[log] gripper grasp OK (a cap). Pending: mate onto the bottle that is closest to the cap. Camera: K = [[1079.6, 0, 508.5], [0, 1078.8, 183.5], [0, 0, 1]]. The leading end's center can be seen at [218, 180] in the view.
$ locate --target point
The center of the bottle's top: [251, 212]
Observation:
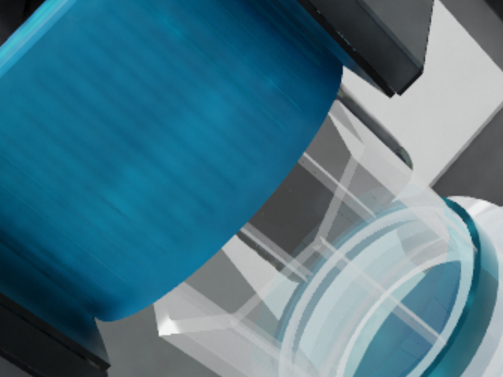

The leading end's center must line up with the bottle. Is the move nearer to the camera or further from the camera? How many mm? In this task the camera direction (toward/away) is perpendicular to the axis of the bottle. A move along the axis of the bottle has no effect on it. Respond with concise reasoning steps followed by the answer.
Leading end at [218, 180], bottle at [251, 212]
Gap along the axis ≈ 2.8 mm
Pushed straight on, it lands at [240, 198]
Its miss has a component of 17.7 px further from the camera
Scale that way ≈ 5.04 px/mm
Offset = 17.7 / 5.04 = 3.5 mm
So: Nearer, 3.5 mm

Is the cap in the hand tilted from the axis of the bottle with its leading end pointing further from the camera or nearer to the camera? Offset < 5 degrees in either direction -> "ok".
Nearer

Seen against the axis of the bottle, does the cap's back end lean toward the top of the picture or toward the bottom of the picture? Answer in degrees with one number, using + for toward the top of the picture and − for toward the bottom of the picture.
+2
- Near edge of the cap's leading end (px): [258, 210]
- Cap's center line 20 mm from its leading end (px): [37, 22]
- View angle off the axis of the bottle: 63 degrees
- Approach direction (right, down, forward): [0.56, 0.58, 0.59]
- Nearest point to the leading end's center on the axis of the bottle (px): [228, 194]
